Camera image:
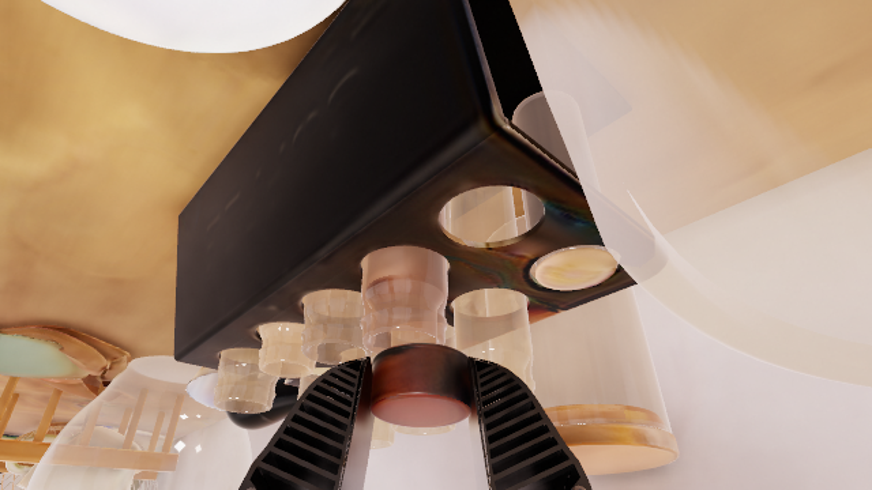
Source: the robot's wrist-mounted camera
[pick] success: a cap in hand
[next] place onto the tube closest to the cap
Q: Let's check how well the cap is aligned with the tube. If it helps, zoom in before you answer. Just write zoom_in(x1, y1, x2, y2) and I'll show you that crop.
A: zoom_in(280, 260, 510, 490)
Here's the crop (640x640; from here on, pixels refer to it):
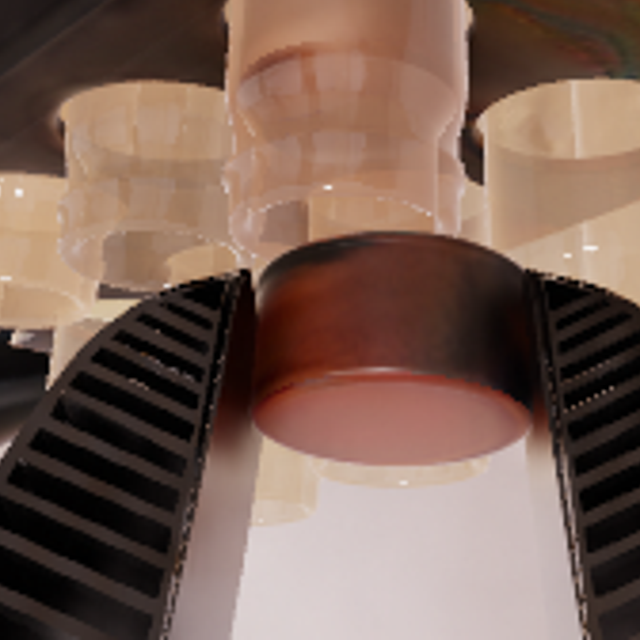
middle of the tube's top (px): [343, 236]
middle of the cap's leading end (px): [396, 291]
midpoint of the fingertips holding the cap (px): [391, 316]
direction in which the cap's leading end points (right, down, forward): [0.01, -0.79, 0.61]
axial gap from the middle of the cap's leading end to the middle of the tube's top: 5.7 mm
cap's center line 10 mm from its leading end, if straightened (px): [396, 382]
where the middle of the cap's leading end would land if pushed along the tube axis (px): [396, 242]
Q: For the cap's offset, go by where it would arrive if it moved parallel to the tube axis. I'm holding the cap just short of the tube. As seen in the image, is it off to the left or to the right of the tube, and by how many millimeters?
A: To the right, 6.0 mm
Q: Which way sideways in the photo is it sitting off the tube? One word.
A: right
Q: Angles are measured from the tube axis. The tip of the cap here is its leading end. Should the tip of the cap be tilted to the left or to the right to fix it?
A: The tip should be tilted to the left.
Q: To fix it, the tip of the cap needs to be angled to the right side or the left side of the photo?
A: It needs to be angled to the left side.
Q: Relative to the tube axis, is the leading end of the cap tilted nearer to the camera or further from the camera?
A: further
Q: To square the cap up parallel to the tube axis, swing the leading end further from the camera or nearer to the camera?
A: nearer
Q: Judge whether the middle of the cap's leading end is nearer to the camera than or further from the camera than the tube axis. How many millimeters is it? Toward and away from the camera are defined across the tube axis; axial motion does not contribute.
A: 1.8 mm further
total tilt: 5.1 degrees
